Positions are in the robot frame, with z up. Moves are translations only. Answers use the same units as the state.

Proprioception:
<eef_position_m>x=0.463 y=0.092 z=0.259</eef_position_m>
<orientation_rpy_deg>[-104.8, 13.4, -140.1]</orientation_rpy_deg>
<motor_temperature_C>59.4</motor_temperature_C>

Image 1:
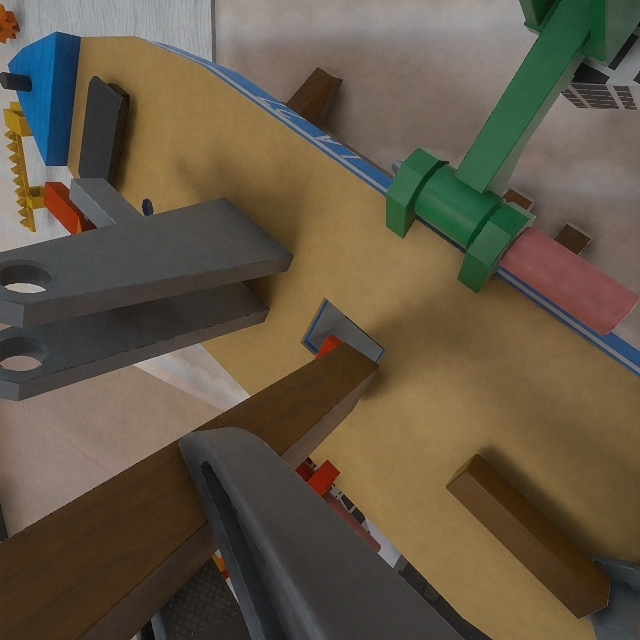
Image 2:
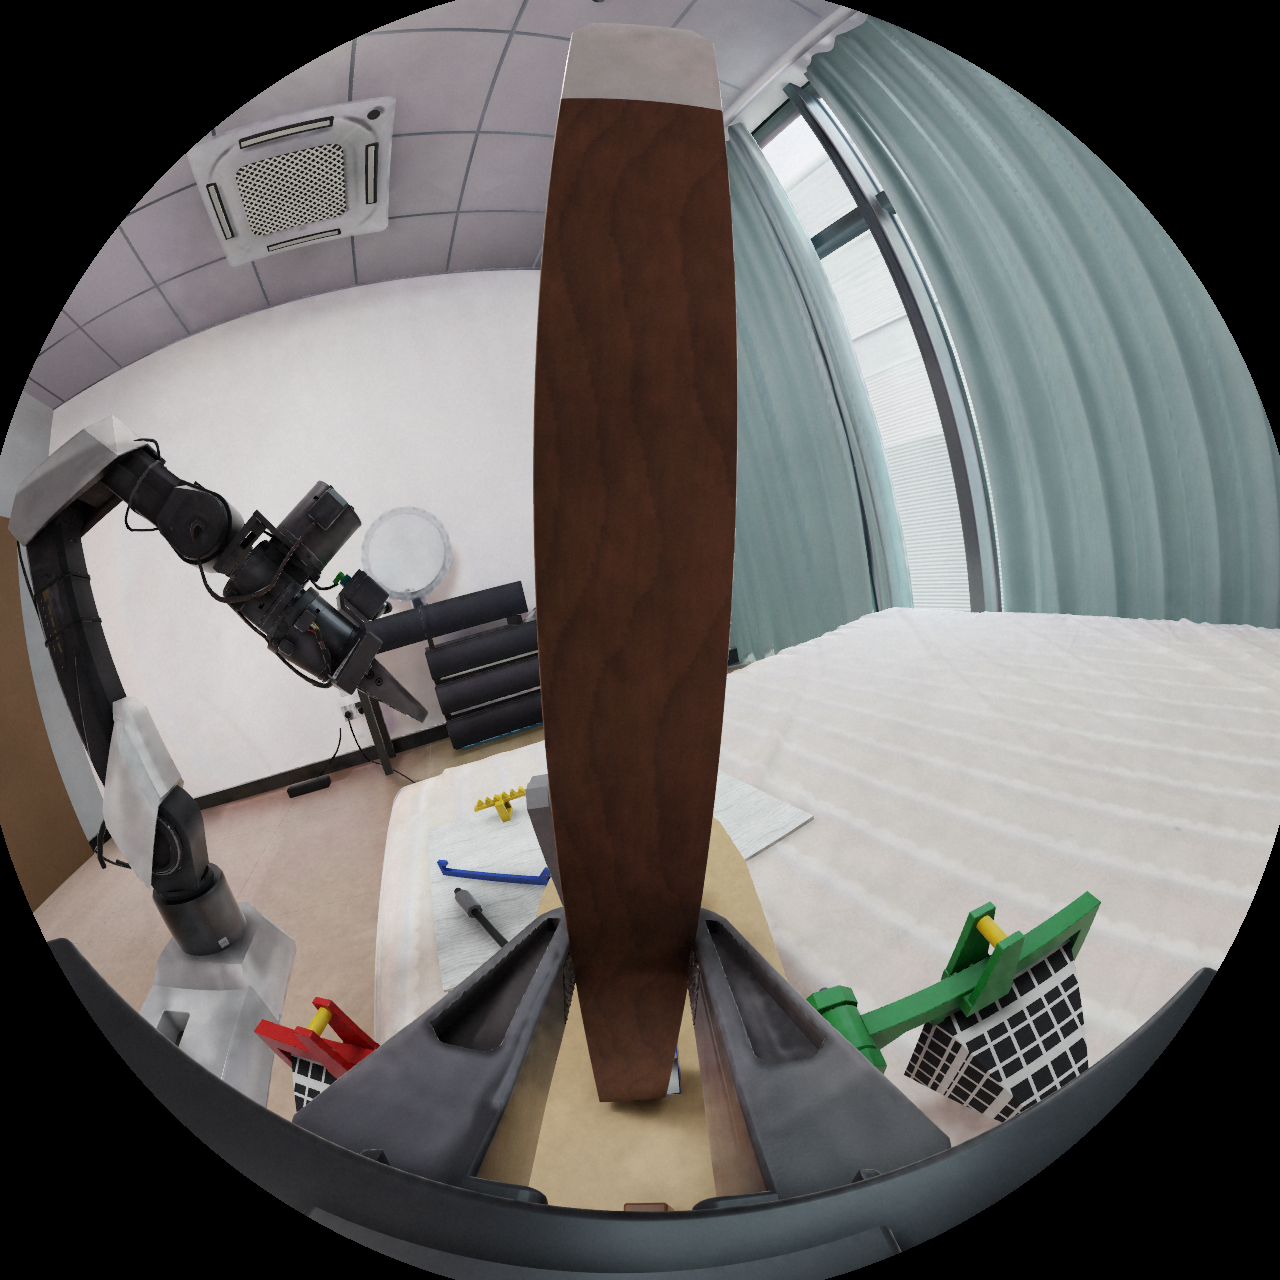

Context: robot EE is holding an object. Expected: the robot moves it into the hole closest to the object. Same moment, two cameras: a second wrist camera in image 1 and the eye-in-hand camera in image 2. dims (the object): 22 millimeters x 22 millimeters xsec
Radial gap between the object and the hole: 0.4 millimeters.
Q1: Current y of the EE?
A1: 0.092 m
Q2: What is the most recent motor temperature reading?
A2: 59.4 C
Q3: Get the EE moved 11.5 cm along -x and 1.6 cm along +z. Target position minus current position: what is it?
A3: x=-0.115 y=0.000 z=0.016
